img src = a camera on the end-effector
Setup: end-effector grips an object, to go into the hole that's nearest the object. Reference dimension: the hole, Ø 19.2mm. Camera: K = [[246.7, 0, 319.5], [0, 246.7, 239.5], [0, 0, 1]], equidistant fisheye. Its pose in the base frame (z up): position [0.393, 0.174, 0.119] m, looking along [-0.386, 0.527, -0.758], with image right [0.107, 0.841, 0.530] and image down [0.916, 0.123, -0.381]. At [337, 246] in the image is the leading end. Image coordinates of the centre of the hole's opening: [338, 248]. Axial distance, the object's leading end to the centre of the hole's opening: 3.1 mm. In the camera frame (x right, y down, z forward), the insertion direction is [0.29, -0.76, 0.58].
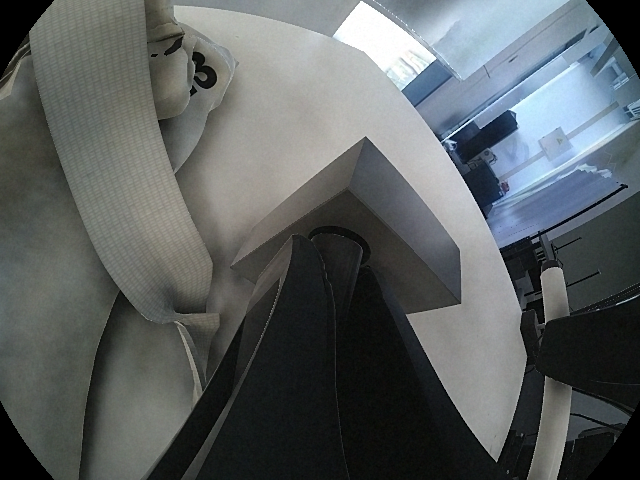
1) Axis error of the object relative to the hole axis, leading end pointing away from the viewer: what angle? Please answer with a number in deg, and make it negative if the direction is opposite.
-11
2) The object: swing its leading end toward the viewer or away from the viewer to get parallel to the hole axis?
away
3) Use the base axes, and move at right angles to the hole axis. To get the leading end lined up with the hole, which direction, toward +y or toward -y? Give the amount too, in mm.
2 mm +y
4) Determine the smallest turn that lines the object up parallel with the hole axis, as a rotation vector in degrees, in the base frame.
[-4, -8, -7]
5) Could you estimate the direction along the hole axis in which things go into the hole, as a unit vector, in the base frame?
[-0.89, 0.46, 0.00]
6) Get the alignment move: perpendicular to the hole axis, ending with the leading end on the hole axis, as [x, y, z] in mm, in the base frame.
[1.2, 2.3, -4.2]
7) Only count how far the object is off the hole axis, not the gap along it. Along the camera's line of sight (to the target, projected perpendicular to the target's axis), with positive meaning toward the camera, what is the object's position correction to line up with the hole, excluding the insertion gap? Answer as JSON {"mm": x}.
{"mm": -5}
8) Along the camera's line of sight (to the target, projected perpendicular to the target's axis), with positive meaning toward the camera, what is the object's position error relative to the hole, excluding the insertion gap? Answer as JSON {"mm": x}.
{"mm": 5}
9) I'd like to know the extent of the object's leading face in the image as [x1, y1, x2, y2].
[311, 232, 363, 258]
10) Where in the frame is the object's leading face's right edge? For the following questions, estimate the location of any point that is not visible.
[362, 253]
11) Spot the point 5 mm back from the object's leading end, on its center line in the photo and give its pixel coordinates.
[332, 263]
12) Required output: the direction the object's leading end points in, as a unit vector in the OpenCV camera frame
[0.27, -0.87, 0.42]
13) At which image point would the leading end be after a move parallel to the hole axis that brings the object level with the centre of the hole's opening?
[339, 238]
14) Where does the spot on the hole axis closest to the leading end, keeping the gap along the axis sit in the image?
[335, 256]
